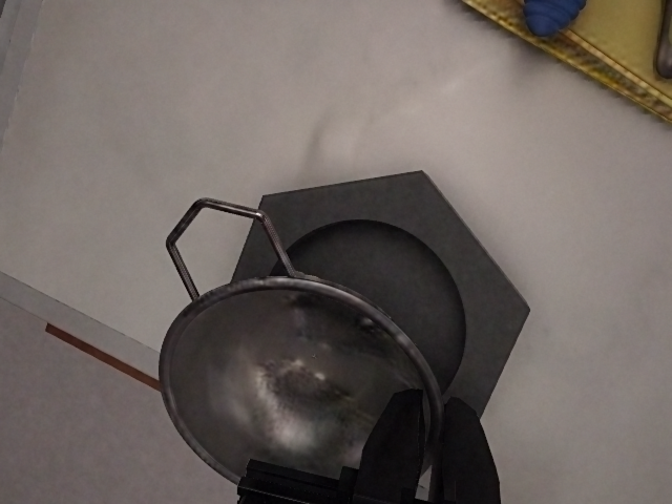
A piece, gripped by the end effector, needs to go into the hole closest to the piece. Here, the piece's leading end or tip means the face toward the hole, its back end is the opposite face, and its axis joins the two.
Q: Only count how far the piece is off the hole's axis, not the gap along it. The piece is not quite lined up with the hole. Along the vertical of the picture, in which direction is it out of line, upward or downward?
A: Downward
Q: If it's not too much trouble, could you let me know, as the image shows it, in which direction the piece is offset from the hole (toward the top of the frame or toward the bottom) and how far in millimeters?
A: Toward the bottom of the frame, 8 mm
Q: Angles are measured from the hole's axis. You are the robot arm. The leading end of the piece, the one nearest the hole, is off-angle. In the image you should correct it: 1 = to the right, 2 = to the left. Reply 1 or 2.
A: 1
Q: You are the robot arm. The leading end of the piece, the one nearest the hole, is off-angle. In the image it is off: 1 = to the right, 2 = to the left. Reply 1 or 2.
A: 2
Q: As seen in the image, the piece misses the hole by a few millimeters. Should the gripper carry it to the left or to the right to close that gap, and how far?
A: To the right, 11 mm
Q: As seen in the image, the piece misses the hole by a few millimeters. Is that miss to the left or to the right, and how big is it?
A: To the left, 11 mm
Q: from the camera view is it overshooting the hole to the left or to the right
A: to the left
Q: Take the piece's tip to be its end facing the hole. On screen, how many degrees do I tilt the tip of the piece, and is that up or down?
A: 23°, down
